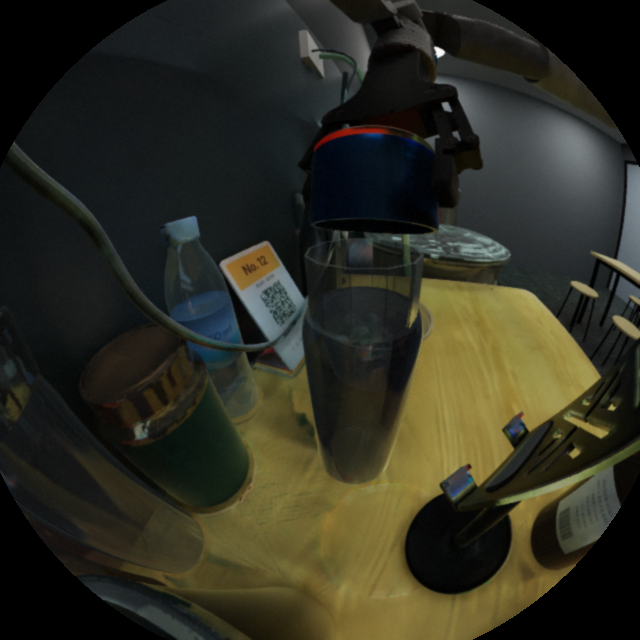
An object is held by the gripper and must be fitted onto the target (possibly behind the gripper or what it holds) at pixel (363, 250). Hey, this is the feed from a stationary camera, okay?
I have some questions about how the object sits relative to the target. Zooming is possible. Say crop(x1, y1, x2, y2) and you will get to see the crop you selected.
crop(270, 60, 490, 280)
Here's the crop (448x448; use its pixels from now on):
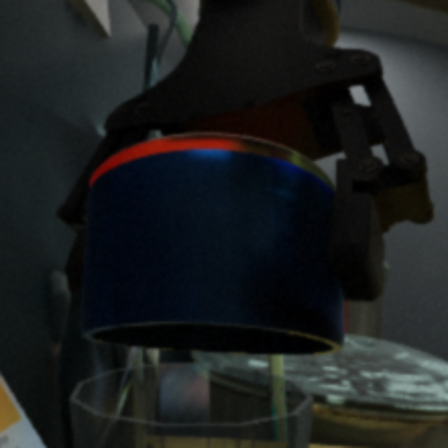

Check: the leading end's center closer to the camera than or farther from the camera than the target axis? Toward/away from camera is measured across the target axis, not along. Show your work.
Leading end at [212, 341], target at [191, 387]
Gap along the axis ≈ 9.8 mm
Pushed straight on, it lands at [212, 380]
Its miss has a component of 7.8 px farther from the camera
Scale that way ≈ 1.01 px/mm
Offset = 7.8 / 1.01 = 7.7 mm
=> farther

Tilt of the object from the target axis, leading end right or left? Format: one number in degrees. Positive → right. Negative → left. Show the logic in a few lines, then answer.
Leading end at [212, 341]
30 mm back along its center line: [213, 225]
If it were straight, that would be at [209, 218]
The difference has a component of 4.0 px right
At about 4.21 px/mm, that's 4.0 / 4.21 = 1.0 mm
Its tail end leans asin(1.0 / 30) = 2° that way, so its leading end points left
=> -2

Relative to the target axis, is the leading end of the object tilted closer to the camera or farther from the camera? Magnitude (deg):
16 degrees closer

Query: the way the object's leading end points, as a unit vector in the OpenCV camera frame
[-0.02, 0.96, 0.27]
